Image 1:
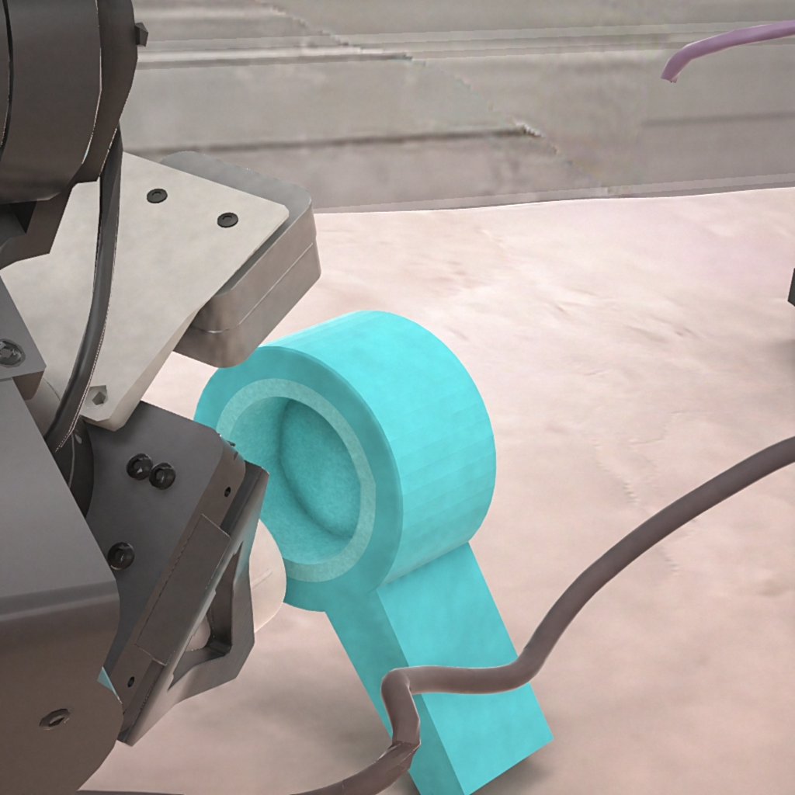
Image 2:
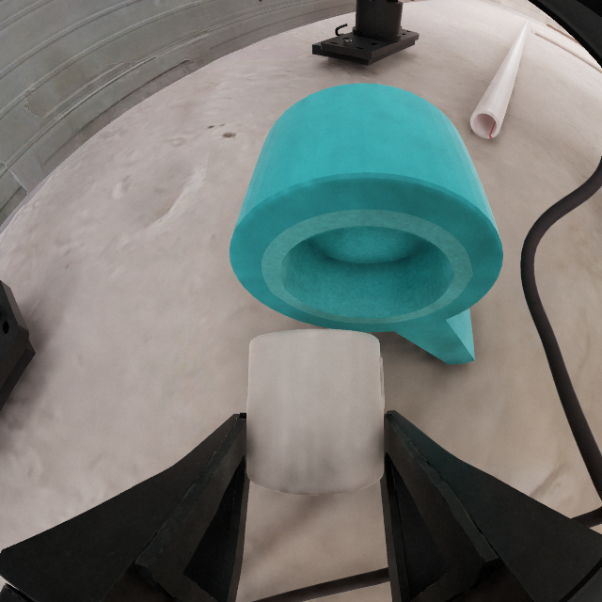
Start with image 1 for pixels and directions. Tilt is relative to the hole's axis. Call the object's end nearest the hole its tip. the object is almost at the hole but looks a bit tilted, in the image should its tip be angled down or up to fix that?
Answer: its tip should be angled down.
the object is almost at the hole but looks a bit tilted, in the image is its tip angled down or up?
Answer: its tip is angled up.
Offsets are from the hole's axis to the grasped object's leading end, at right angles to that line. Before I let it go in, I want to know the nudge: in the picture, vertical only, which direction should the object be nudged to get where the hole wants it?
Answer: Up
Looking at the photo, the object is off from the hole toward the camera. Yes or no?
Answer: No
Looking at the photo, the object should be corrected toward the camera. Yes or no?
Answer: Yes
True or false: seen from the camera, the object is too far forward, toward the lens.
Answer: False
